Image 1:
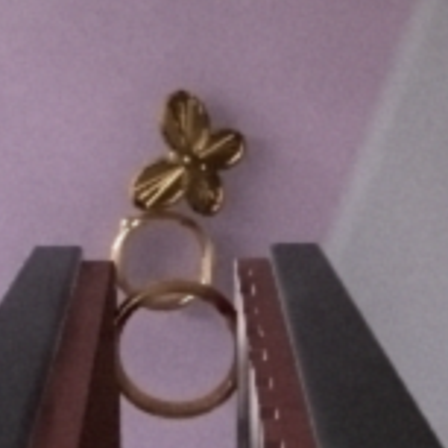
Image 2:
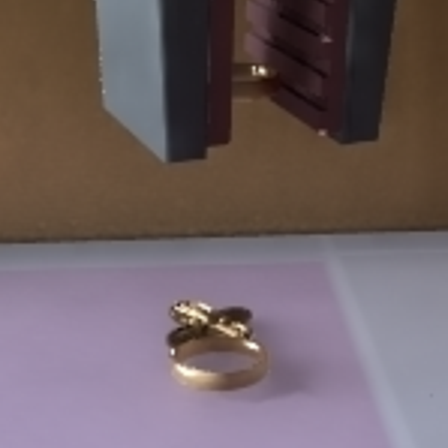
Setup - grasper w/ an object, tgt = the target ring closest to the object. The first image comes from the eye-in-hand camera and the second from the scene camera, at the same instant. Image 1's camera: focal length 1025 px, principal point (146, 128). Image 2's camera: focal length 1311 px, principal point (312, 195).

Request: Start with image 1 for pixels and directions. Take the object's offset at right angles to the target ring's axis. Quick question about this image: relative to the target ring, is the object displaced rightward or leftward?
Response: It's displaced rightward.
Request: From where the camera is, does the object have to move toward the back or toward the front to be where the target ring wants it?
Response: back
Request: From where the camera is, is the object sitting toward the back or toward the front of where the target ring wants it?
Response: front
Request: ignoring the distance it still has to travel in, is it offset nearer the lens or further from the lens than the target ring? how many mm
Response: nearer the lens, 2 mm
